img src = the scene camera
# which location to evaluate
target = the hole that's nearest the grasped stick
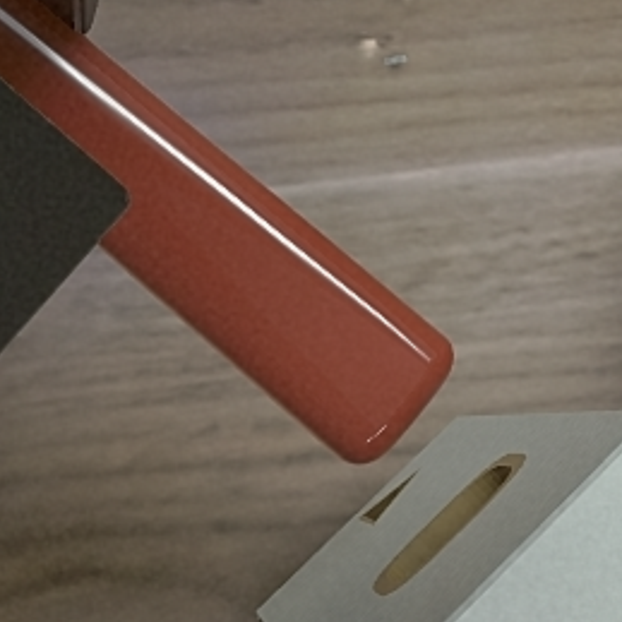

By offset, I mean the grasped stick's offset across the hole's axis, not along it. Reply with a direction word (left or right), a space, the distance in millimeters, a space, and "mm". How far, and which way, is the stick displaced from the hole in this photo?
right 6.0 mm

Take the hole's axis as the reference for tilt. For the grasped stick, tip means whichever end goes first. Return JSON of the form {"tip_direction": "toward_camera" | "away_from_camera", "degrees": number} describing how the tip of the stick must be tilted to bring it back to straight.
{"tip_direction": "toward_camera", "degrees": 3}

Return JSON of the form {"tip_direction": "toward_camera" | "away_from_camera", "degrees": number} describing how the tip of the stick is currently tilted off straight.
{"tip_direction": "away_from_camera", "degrees": 3}

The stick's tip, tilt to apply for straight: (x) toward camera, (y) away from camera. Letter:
x

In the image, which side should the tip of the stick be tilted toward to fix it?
Left

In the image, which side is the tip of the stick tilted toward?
Right
